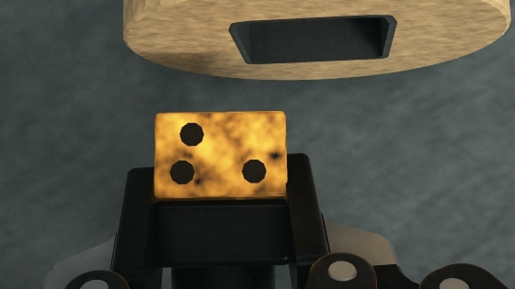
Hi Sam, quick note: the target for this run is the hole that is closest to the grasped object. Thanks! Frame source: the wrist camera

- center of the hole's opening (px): [314, 42]
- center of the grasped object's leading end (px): [222, 122]
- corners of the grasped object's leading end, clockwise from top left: [154, 112], [285, 110], [279, 132], [168, 133]
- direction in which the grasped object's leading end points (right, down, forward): [-0.02, -0.98, 0.19]
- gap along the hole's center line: 19 mm
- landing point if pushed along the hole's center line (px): [221, 43]
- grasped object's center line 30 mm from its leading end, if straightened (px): [224, 253]
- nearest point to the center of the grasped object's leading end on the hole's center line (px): [316, 120]

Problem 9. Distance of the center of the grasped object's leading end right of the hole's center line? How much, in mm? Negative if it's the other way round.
-22

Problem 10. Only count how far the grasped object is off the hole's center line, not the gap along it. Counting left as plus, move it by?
-22 mm

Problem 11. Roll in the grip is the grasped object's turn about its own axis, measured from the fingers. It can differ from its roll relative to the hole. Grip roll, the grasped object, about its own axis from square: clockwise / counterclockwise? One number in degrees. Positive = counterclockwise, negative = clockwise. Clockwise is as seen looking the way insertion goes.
0

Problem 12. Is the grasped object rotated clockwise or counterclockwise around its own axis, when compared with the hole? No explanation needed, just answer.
clockwise

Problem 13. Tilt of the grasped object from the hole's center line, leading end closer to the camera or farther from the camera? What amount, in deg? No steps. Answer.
0°
